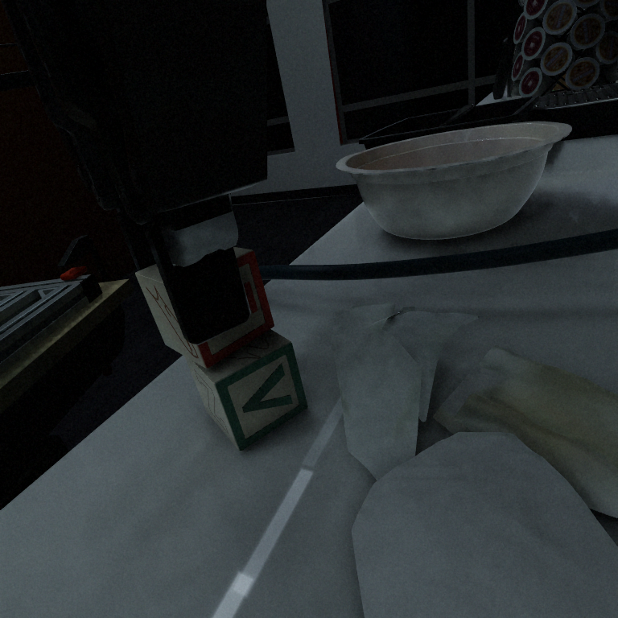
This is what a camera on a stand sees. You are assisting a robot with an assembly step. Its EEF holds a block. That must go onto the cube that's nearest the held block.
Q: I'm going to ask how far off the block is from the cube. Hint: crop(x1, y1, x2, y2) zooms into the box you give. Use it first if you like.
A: crop(70, 240, 330, 500)
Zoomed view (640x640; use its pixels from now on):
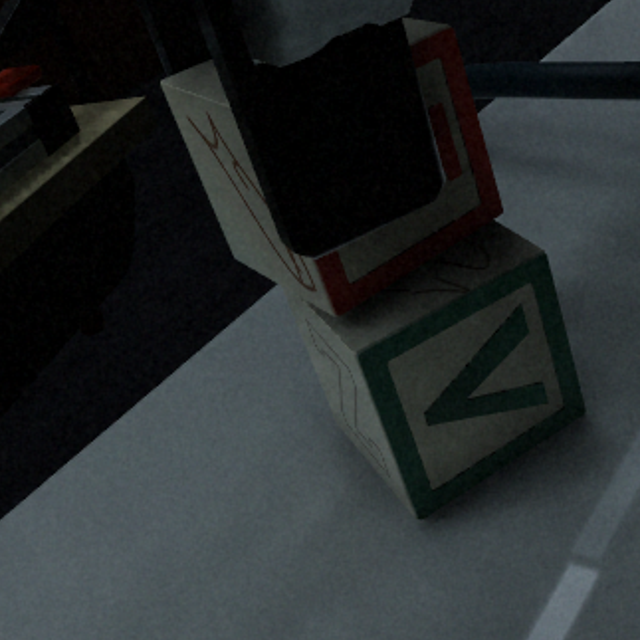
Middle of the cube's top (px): [405, 260]
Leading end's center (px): [367, 236]
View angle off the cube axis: 61°
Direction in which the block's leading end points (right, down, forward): [0.20, 0.87, 0.44]
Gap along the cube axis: 1.7 mm
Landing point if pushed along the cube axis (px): [370, 246]

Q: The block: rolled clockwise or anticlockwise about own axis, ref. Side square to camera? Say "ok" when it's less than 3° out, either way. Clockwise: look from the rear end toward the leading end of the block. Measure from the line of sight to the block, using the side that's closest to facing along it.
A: Anticlockwise

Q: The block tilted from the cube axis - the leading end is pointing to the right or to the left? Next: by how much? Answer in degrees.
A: 0°

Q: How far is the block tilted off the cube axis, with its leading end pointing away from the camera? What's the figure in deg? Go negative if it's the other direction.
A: 0

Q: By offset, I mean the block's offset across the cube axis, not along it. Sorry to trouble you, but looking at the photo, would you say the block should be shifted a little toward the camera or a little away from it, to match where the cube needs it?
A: toward

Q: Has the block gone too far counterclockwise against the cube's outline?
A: Yes

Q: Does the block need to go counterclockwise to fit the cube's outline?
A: No
